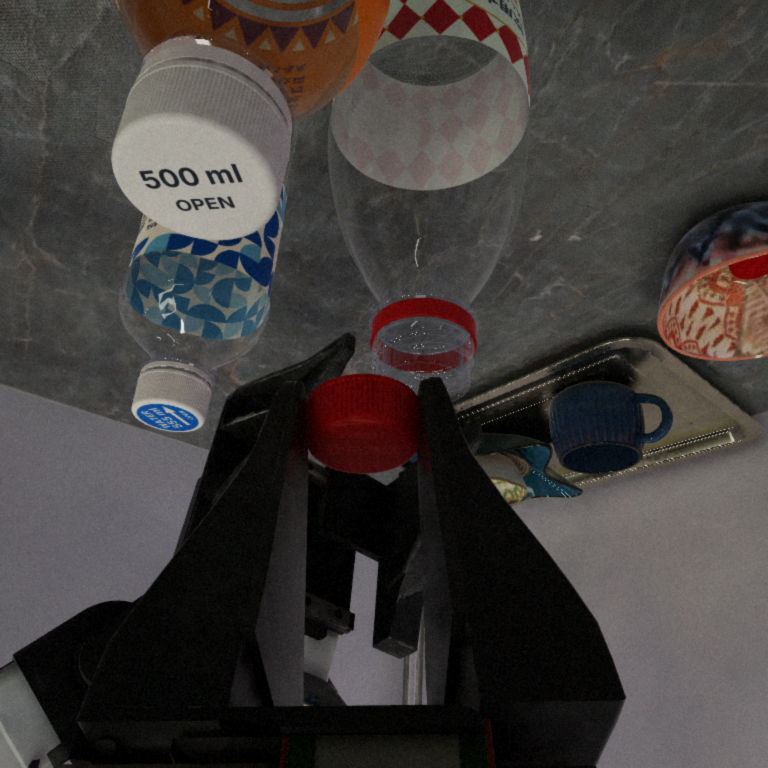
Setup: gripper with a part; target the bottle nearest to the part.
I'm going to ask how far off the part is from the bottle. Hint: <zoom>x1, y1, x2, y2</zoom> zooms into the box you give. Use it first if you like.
<zoom>230, 290, 540, 600</zoom>
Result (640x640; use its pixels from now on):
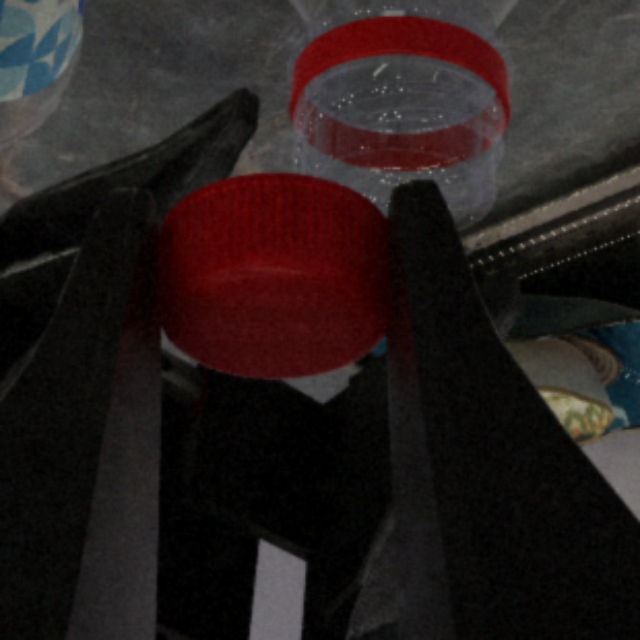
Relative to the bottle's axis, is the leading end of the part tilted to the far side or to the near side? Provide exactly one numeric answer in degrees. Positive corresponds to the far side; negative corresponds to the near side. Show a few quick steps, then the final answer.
Leading end at (276, 241)
10 mm back along its center line: (275, 311)
If it were straight, that would be at (270, 315)
The difference has a component of 3.7 px to the near side
At about 3.49 px/mm, that's 3.7 / 3.49 = 1.1 mm
Its back end leans asin(1.1 / 10) = 6° that way, so its leading end points to the far side
=> 6
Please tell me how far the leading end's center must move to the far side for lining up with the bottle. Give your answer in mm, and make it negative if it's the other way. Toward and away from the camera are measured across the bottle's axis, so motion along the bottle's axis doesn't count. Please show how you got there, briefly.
Leading end at (276, 241), bottle at (396, 196)
Gap along the axis ≈ 5.6 mm
Pushed straight on, it lands at (279, 201)
Its miss has a component of 11.3 px to the far side
Scale that way ≈ 3.95 px/mm
Offset = 11.3 / 3.95 = 2.9 mm
=> -2.9
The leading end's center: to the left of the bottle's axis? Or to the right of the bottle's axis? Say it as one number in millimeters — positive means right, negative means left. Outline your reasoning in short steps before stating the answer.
Leading end at (276, 241), bottle at (396, 196)
Gap along the axis ≈ 5.6 mm
Pushed straight on, it lands at (279, 201)
Its miss has a component of 117.4 px left
Scale that way ≈ 8.03 px/mm
Offset = 117.4 / 8.03 = 14.6 mm
=> -14.6
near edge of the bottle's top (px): (403, 144)
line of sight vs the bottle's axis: 60°
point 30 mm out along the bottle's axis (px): (390, 428)
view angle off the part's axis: 56°
